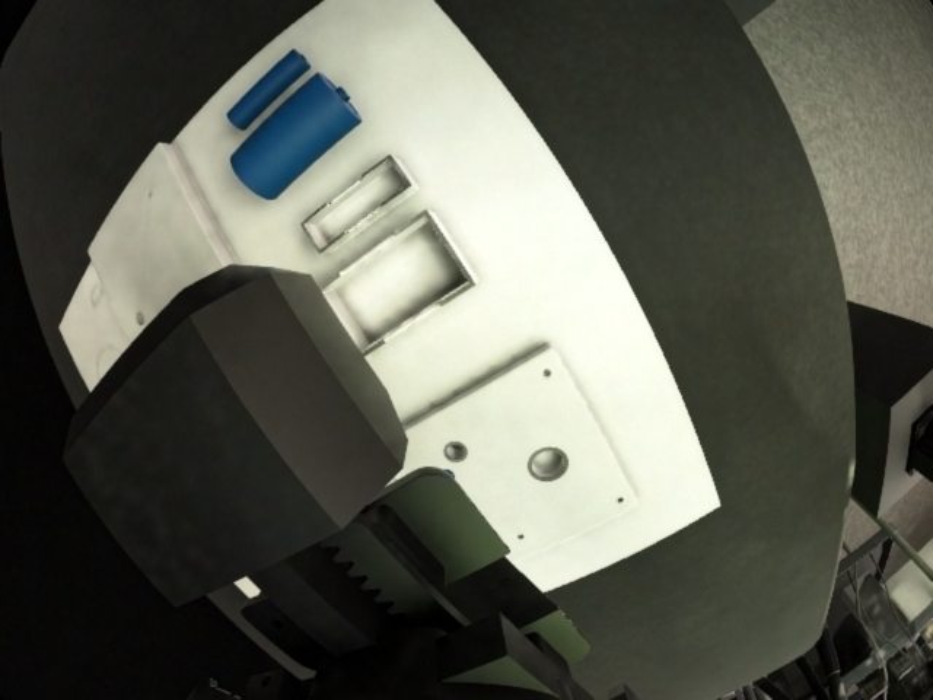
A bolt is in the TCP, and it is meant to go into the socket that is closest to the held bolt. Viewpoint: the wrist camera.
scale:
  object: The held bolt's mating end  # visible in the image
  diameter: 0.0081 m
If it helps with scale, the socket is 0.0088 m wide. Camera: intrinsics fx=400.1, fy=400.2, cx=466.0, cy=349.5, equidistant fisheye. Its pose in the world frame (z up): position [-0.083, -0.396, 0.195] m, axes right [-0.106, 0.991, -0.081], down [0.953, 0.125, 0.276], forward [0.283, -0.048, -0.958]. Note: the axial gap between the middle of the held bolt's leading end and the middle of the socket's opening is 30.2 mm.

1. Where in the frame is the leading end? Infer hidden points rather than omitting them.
(445, 476)
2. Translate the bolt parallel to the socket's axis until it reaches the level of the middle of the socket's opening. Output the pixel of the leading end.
(453, 443)
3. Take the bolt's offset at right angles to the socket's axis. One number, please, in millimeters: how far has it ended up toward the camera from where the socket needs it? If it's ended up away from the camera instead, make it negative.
+5 mm
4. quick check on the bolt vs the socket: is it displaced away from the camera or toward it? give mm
toward the camera, 5 mm
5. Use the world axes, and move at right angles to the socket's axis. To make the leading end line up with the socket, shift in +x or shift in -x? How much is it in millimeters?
+x, 5 mm
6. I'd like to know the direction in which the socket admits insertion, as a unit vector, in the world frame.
[0.00, 0.00, -1.00]
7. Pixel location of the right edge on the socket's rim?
(463, 453)
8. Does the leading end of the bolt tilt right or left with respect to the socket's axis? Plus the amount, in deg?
Can't tell exactly from this view: somewhere between 7 degrees left and 36 degrees right. A closer look or another angle would help.
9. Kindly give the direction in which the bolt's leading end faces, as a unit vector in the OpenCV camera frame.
[0.11, -0.27, 0.96]
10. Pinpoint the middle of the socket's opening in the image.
(455, 452)
